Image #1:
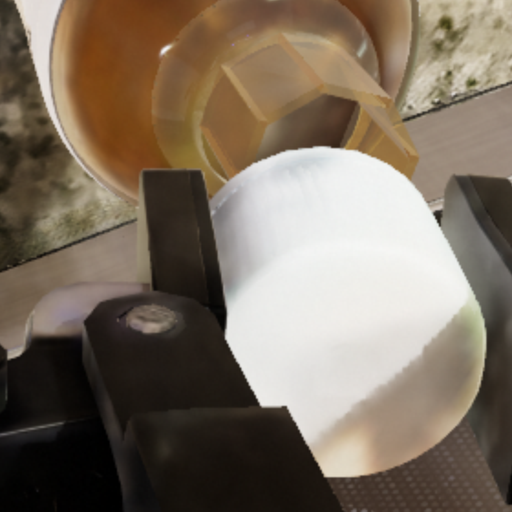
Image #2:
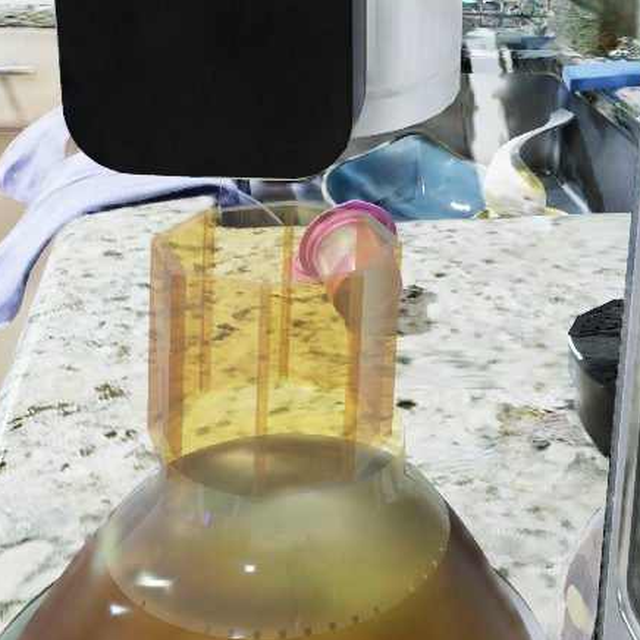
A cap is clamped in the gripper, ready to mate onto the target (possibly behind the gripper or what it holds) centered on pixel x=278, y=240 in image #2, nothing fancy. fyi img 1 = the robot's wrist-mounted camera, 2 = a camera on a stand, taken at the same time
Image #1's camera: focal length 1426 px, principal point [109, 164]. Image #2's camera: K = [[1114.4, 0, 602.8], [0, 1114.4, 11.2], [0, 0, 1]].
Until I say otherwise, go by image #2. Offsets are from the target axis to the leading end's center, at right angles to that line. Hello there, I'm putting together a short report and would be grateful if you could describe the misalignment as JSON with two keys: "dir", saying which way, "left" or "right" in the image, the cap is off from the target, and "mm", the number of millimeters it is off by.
{"dir": "right", "mm": 1}
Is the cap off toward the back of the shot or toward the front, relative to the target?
Toward the front
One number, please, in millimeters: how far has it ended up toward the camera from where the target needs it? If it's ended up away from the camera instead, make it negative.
+8 mm
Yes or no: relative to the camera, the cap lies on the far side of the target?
No
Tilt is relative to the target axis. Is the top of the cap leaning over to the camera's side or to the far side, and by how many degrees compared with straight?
To the camera's side, 9 degrees.
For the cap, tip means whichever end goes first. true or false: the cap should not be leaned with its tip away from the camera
true
